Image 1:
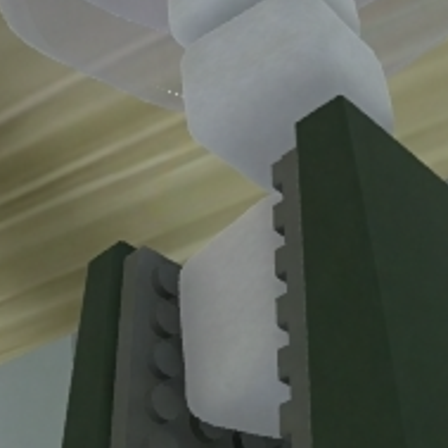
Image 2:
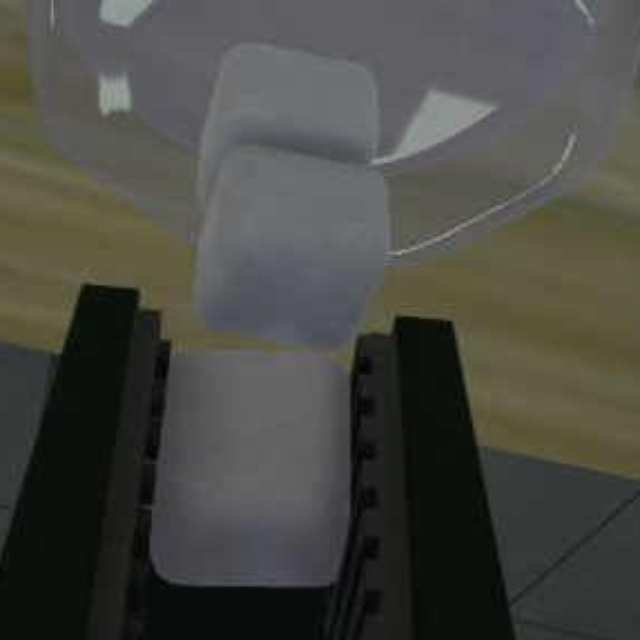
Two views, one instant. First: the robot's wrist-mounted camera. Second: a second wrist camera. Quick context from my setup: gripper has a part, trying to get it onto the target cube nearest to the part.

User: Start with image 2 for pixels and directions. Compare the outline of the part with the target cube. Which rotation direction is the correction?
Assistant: Clockwise
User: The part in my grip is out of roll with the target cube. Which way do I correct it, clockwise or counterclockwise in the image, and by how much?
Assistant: Clockwise, by 17°.
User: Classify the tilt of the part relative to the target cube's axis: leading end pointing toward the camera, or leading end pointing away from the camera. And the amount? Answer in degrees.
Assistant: 0°
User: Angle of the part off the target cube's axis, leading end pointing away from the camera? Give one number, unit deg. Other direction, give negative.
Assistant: 0
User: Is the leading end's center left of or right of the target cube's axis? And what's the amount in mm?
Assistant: left, 2.6 mm
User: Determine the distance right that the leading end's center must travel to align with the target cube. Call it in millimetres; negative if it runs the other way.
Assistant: 2.6
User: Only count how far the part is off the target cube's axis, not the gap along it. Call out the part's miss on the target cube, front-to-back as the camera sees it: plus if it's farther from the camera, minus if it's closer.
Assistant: -2.3 mm
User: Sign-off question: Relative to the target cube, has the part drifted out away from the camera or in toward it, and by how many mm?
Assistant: In toward the camera, 2.3 mm
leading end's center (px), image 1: (273, 238)
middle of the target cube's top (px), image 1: (296, 143)
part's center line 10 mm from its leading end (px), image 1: (287, 338)
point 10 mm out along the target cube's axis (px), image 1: (312, 231)
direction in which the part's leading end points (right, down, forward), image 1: [-0.08, -0.89, 0.45]
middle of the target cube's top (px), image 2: (289, 303)
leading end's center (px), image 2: (256, 381)
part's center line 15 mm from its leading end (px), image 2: (246, 544)
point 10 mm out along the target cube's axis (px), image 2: (286, 397)
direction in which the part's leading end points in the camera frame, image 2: [0.06, -0.69, 0.72]
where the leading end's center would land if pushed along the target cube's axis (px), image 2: (260, 287)
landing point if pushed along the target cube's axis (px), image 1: (260, 149)
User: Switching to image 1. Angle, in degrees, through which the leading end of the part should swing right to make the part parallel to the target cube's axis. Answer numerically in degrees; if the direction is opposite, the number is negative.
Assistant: -1
